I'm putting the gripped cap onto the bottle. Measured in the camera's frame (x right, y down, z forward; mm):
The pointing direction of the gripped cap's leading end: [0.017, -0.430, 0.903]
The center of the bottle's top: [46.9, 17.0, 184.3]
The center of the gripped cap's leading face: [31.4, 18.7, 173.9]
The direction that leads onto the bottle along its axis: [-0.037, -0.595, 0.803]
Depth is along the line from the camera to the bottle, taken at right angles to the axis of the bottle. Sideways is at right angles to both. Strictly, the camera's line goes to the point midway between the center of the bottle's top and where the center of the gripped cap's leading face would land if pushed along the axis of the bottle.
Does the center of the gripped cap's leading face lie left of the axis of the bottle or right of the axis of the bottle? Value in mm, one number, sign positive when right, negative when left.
-13
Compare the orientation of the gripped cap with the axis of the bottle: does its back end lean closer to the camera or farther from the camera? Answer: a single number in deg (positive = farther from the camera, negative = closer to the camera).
-11.5
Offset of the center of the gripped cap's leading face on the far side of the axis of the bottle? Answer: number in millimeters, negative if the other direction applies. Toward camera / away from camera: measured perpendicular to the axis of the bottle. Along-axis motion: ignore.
-10
